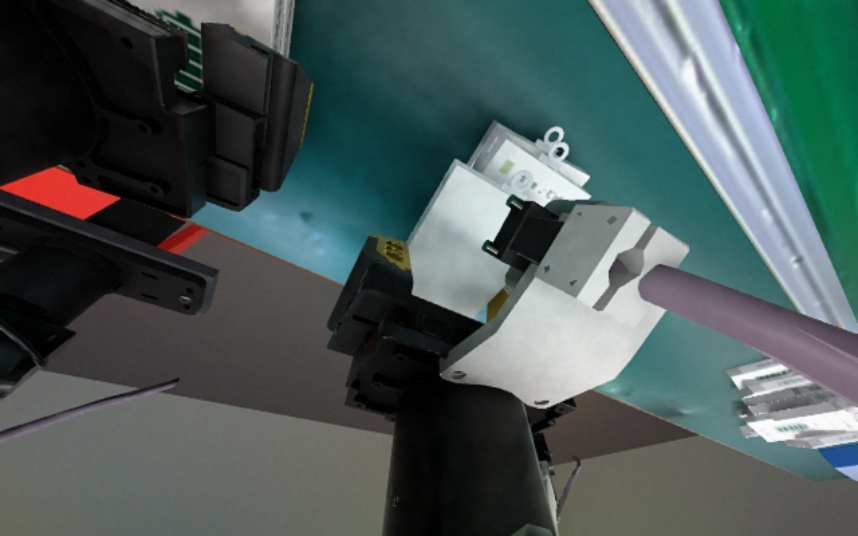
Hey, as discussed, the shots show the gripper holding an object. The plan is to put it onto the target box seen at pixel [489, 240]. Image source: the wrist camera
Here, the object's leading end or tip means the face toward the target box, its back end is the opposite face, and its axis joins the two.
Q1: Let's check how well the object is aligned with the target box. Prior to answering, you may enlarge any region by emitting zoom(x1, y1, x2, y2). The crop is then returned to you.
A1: zoom(250, 10, 730, 490)
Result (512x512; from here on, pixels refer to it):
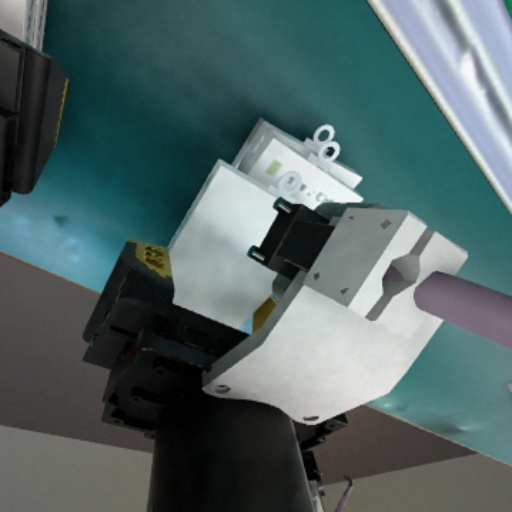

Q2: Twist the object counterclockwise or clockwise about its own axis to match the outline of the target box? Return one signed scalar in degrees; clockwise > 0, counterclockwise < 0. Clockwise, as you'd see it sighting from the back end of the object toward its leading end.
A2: 0.7
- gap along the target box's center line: 21.3 mm
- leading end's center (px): (215, 271)

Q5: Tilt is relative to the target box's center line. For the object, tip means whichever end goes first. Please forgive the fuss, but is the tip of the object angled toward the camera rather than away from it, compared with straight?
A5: No

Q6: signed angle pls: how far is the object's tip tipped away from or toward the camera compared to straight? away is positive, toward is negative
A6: +5.7°
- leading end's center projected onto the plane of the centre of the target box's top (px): (213, 252)
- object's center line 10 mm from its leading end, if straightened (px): (217, 281)
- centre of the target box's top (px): (255, 246)

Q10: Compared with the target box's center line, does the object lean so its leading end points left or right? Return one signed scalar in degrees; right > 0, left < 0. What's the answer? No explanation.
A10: -0.9
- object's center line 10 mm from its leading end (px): (216, 280)
